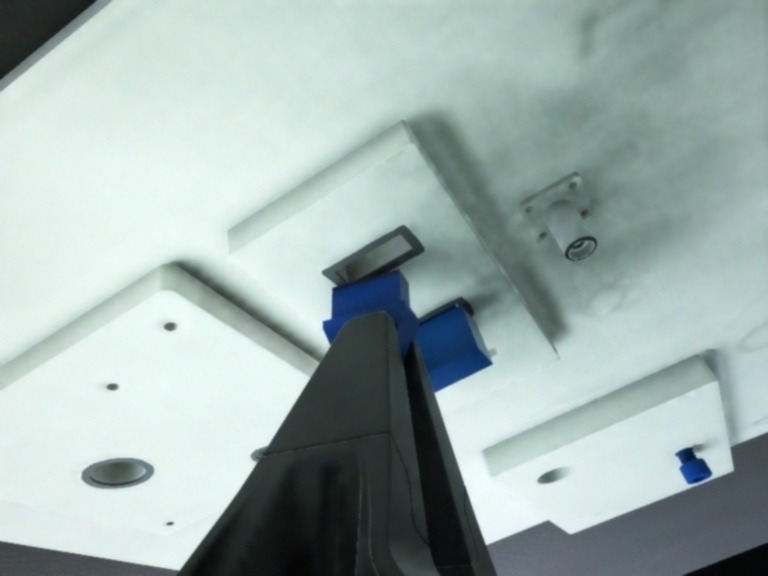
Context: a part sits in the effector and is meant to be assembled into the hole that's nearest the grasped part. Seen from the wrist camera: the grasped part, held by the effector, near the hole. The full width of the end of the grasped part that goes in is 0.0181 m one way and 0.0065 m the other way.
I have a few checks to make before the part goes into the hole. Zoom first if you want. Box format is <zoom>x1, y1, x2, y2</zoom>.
<zoom>300, 190, 460, 350</zoom>
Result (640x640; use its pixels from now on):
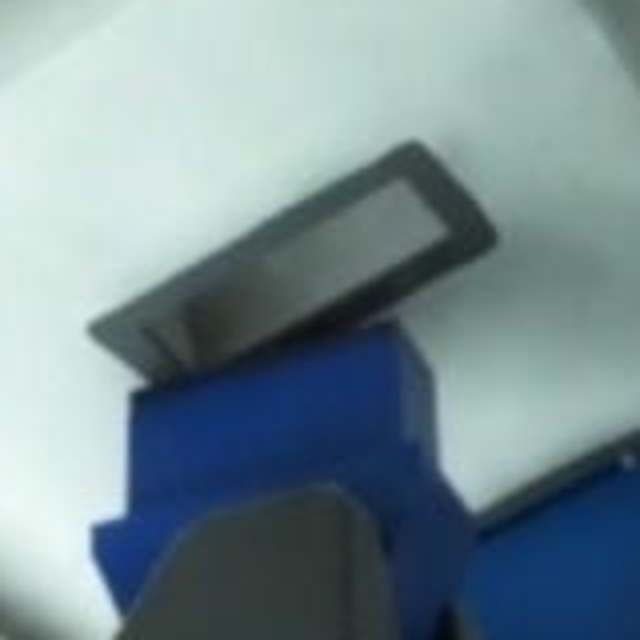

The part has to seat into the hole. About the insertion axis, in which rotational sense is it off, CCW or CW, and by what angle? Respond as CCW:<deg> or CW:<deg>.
CW:5.6

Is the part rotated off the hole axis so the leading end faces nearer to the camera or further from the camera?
nearer

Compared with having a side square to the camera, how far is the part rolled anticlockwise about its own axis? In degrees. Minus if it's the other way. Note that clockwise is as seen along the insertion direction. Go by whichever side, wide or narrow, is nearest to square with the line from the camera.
24.0

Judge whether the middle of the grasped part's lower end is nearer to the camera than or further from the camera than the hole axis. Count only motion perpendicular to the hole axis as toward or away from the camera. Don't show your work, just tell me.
further

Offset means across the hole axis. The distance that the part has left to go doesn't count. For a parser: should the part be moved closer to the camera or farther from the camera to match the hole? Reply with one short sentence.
It should be moved closer to the camera.

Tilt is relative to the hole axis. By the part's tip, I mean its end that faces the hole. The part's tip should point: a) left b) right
a

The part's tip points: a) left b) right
b

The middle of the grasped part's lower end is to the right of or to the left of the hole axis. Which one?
left
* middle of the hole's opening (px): (297, 284)
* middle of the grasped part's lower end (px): (281, 382)
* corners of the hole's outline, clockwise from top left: (136, 328), (403, 174), (458, 240), (199, 386)
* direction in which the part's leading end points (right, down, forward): [-0.03, -0.81, 0.58]
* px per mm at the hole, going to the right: 16.2
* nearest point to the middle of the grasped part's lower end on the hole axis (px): (309, 322)
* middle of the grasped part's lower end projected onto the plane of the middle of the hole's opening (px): (270, 344)
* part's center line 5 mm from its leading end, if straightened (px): (298, 443)
